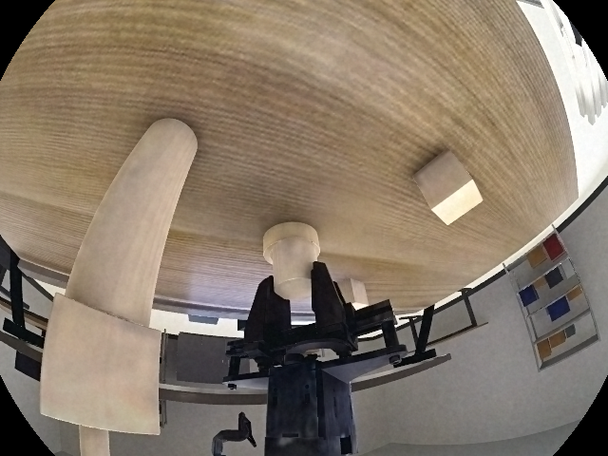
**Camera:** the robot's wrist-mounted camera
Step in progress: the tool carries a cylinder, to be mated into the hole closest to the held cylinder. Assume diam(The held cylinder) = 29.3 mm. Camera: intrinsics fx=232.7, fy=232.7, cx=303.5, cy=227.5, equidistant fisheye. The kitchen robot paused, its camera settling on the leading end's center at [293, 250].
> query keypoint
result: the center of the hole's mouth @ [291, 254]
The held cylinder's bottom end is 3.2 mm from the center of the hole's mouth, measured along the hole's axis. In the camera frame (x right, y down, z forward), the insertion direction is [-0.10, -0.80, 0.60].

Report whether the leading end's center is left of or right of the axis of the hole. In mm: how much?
right, 1.6 mm
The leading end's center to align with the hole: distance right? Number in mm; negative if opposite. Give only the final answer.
-1.6
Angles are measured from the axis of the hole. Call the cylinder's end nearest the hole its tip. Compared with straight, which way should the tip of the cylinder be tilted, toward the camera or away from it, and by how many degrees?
Toward the camera, 5.7°
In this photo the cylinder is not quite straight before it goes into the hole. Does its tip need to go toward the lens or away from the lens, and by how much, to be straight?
Toward the lens, 5.7°
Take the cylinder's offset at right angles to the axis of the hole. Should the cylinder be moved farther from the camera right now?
Yes
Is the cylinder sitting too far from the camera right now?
No
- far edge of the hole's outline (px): [292, 265]
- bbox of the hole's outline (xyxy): [269, 242, 313, 265]
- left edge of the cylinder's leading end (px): [272, 252]
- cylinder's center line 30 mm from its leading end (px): [298, 289]
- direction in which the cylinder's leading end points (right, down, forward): [-0.11, -0.73, 0.67]
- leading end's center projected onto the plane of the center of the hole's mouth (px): [293, 246]
